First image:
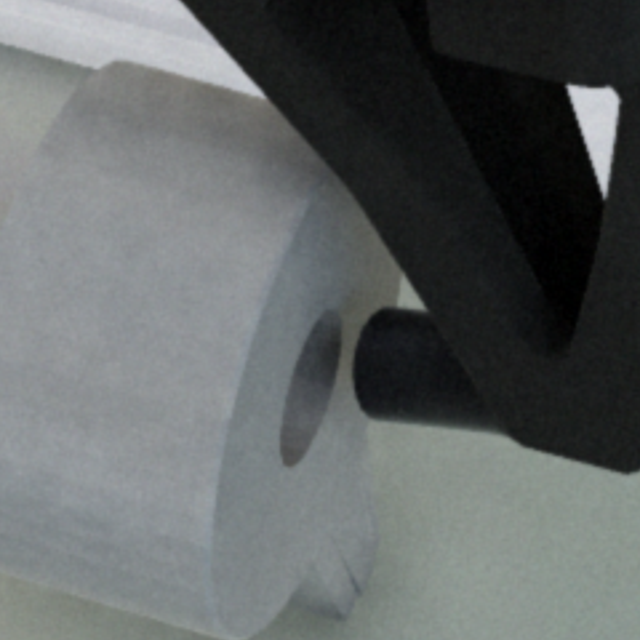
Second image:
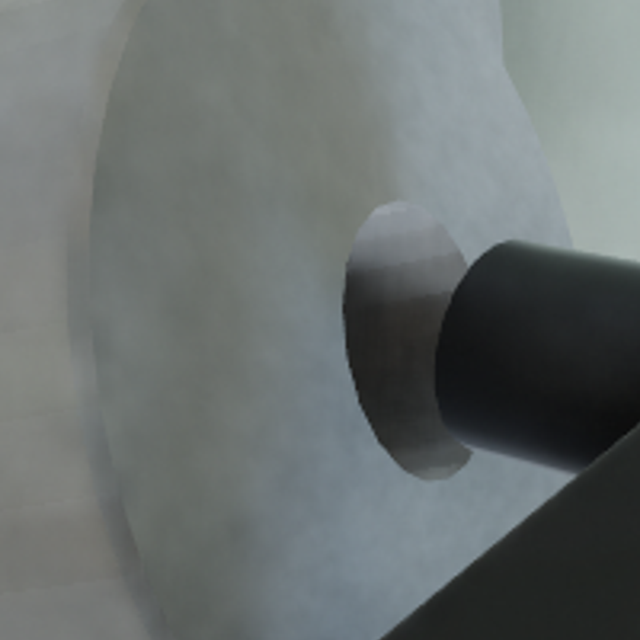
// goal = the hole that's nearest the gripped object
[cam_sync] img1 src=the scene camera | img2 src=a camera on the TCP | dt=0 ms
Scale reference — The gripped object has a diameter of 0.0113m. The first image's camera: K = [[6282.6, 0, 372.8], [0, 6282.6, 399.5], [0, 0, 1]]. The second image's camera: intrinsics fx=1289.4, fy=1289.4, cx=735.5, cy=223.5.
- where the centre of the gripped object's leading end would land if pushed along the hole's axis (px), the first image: (320, 345)
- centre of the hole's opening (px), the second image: (423, 339)
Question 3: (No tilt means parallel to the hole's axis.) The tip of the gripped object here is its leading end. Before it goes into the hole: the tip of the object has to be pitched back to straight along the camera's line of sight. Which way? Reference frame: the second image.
Toward the lens
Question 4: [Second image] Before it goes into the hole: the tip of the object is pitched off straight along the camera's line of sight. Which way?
Away from the lens
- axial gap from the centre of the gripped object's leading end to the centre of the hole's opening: 6.9 mm
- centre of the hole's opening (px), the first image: (311, 388)
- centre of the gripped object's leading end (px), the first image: (385, 364)
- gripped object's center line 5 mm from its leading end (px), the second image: (581, 362)
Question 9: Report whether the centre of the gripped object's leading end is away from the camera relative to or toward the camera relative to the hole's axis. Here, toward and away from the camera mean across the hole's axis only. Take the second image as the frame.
toward
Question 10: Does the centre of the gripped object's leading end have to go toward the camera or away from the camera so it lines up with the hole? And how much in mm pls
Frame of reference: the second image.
away, 4.3 mm
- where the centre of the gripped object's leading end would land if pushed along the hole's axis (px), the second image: (388, 364)
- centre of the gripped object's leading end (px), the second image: (501, 344)
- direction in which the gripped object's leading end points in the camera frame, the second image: [-0.90, -0.15, 0.41]
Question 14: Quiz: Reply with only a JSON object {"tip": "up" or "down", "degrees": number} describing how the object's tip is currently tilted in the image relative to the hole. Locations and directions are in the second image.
{"tip": "up", "degrees": 19}
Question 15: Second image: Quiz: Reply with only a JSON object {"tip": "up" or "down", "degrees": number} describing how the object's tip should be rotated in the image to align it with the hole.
{"tip": "down", "degrees": 19}
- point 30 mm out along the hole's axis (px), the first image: (598, 471)
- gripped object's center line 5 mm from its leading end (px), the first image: (428, 369)
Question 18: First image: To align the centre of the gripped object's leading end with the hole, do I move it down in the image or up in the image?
down
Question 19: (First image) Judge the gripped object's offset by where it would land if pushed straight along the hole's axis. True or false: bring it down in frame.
True
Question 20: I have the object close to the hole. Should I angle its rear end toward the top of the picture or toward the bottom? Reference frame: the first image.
Bottom
